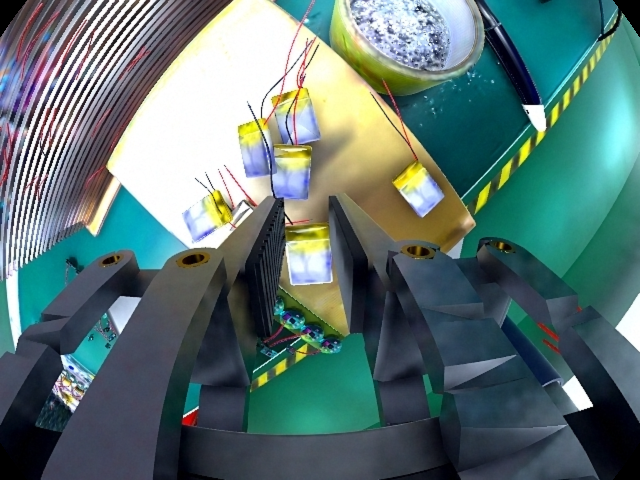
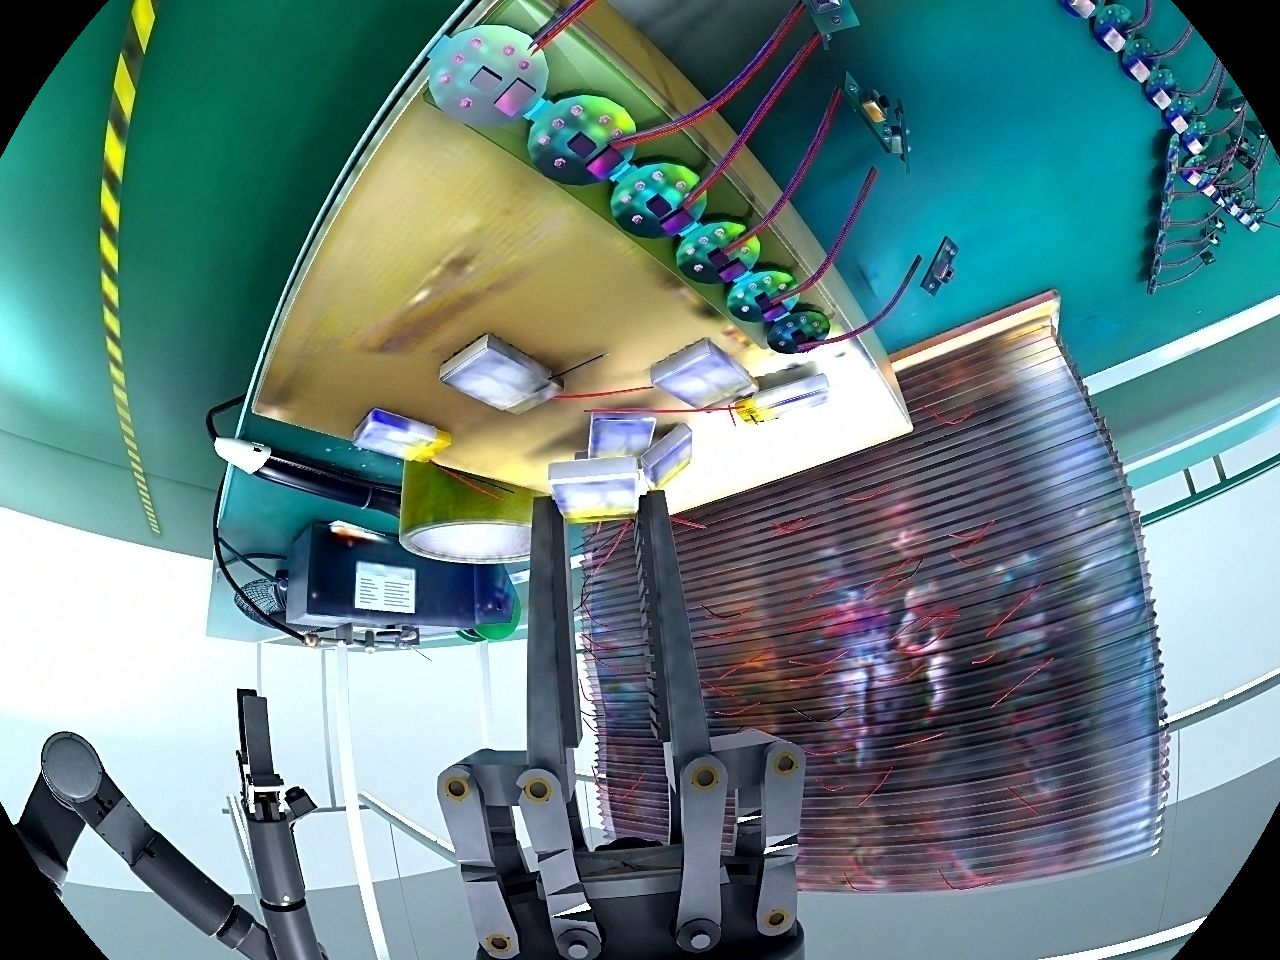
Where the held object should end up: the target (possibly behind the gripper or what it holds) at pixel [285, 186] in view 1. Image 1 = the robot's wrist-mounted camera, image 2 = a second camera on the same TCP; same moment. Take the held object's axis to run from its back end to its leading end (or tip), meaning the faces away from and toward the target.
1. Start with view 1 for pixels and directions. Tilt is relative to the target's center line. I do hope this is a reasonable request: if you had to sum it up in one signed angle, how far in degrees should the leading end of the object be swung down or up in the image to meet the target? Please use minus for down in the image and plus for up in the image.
-3°
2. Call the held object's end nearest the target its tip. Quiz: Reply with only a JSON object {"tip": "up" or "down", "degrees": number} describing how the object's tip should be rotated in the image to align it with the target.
{"tip": "down", "degrees": 3}
